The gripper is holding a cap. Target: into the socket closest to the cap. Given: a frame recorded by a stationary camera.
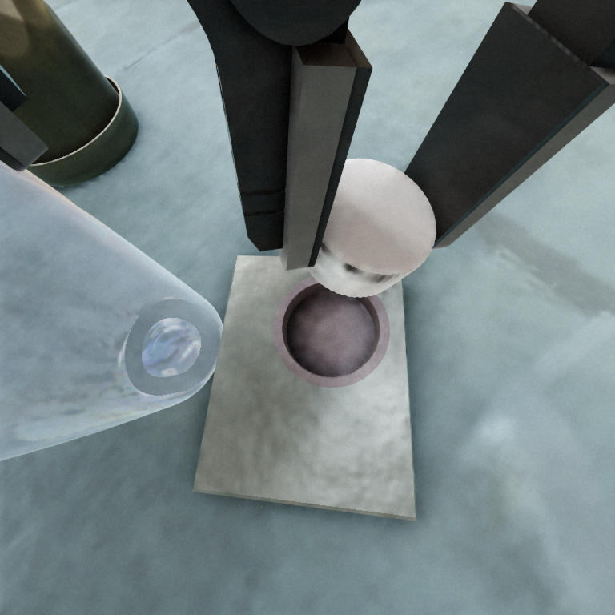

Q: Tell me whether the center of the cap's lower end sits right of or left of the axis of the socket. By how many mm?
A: 3.3 mm right
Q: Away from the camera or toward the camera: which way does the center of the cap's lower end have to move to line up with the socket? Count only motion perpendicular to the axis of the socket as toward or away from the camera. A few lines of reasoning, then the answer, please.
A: Bottom at (350, 247), socket at (330, 326)
Gap along the axis ≈ 24.0 mm
Pushed straight in, it lands at (344, 281)
Its miss has a component of 46.5 px away from the camera
Scale that way ≈ 2.46 px/mm
Offset = 46.5 / 2.46 = 18.9 mm
=> toward
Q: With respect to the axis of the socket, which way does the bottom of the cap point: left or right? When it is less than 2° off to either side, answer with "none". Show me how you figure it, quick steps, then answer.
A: Bottom at (350, 247)
10 mm back along its center line: (365, 226)
If it were straight, that would be at (354, 225)
The difference has a component of 10.3 px right
At about 4.03 px/mm, that's 10.3 / 4.03 = 2.6 mm
Its tail end leans asin(2.6 / 10) = 15° that way, so its bottom points left
=> left
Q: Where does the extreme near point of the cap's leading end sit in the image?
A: (344, 297)
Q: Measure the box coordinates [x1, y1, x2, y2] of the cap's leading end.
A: [297, 202, 400, 299]
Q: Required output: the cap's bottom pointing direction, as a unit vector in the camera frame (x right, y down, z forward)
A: [-0.17, 0.27, 0.95]
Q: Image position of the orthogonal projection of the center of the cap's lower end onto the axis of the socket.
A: (331, 306)
